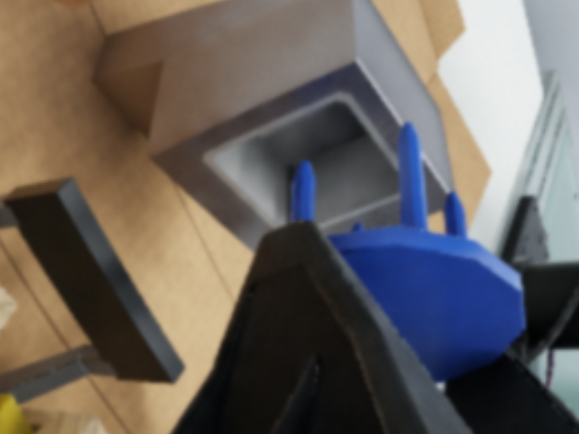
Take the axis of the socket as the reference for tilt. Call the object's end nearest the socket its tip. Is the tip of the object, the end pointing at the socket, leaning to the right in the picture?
Yes

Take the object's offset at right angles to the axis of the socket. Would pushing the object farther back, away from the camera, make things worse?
No

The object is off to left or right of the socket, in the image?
Right

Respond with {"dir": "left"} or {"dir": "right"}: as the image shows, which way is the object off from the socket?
{"dir": "right"}

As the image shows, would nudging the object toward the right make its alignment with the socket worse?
Yes
